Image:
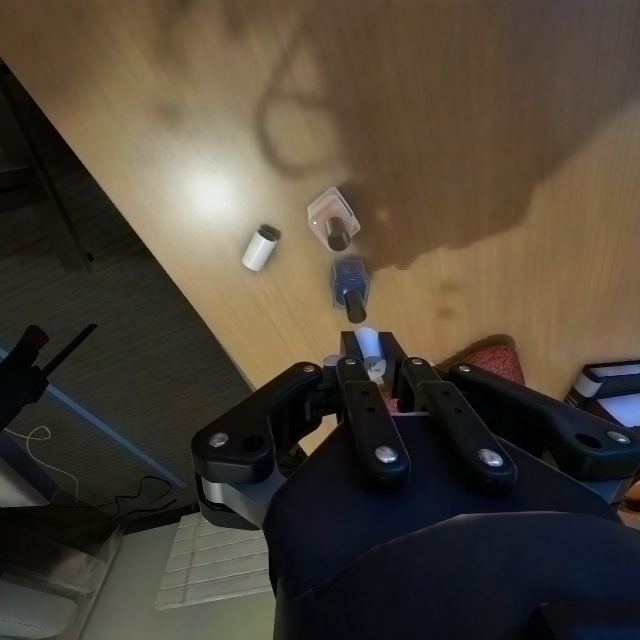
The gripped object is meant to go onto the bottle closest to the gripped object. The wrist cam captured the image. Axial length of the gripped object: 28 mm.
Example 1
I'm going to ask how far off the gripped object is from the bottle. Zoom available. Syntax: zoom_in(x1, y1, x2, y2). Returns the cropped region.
zoom_in(300, 290, 400, 390)
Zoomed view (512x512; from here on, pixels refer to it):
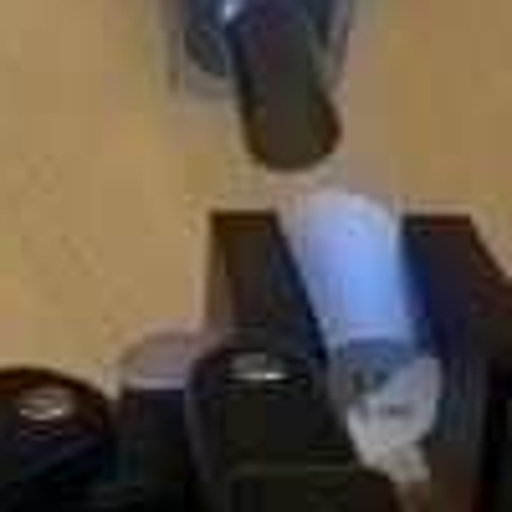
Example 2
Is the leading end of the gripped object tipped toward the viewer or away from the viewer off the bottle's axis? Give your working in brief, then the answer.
Leading end at [328, 251]
20 mm back along its center line: [355, 355]
If it were straight, that would be at [360, 366]
The difference has a component of 11.7 px toward the viewer
At about 6.76 px/mm, that's 11.7 / 6.76 = 1.7 mm
Its tail end leans asin(1.7 / 20) = 5° that way, so its leading end points away from the viewer
=> away
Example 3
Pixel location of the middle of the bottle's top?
[292, 132]
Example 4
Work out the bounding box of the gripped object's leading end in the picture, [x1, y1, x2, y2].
[257, 190, 400, 310]
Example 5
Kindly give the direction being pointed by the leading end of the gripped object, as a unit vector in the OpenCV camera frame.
[-0.01, -0.50, 0.87]
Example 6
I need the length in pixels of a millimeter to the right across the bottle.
7.7
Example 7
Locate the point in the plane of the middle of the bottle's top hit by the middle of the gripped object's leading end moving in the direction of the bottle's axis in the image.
[298, 142]
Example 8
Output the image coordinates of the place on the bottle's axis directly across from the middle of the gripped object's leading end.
[322, 241]
